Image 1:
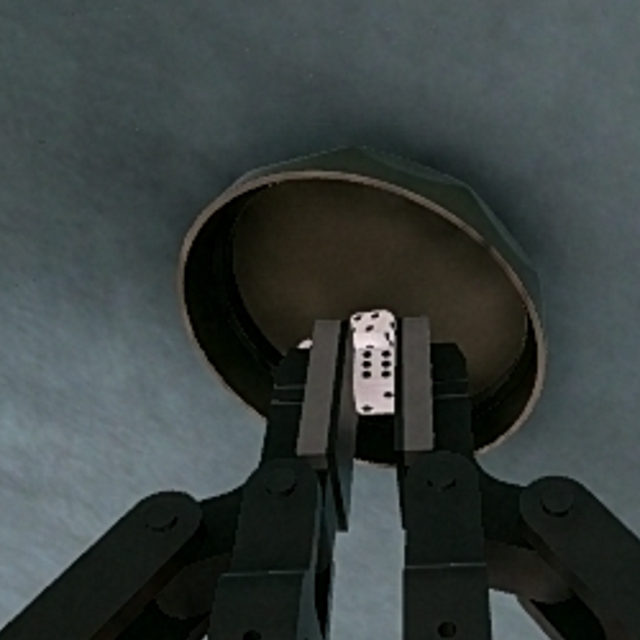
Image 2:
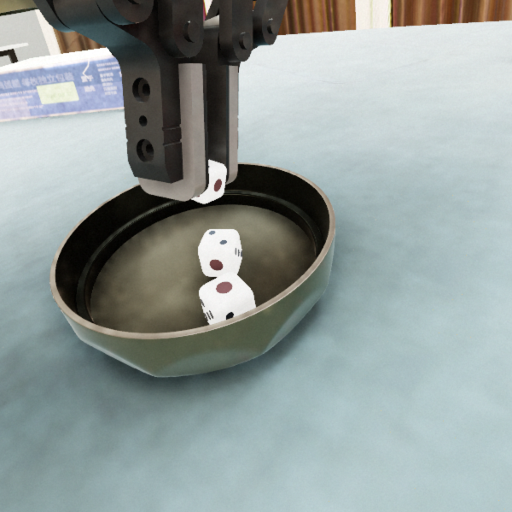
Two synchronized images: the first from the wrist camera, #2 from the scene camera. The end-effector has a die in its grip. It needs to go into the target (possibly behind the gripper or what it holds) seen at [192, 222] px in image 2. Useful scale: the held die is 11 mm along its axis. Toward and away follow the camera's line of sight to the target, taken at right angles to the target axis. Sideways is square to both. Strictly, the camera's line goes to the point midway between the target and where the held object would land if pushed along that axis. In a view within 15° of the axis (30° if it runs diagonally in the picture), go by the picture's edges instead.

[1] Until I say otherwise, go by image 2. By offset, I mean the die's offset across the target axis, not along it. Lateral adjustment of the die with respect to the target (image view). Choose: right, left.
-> Left
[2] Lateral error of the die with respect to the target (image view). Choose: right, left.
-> Right
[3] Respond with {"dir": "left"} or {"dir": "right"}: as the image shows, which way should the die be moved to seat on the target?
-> {"dir": "left"}
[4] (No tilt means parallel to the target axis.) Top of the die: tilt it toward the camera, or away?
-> Toward
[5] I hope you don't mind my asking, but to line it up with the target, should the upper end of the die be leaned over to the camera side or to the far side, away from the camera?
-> Camera side
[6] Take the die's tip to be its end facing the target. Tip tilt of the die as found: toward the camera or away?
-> As found, the tip is tilted 4° toward the camera.
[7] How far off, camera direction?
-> 4.8 mm too far from the camera.
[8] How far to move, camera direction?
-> 4.8 mm toward the camera.
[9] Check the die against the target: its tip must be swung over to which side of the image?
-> Right
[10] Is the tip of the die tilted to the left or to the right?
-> The tip is tilted to the left.
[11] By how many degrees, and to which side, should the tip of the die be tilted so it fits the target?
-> 18° to the right
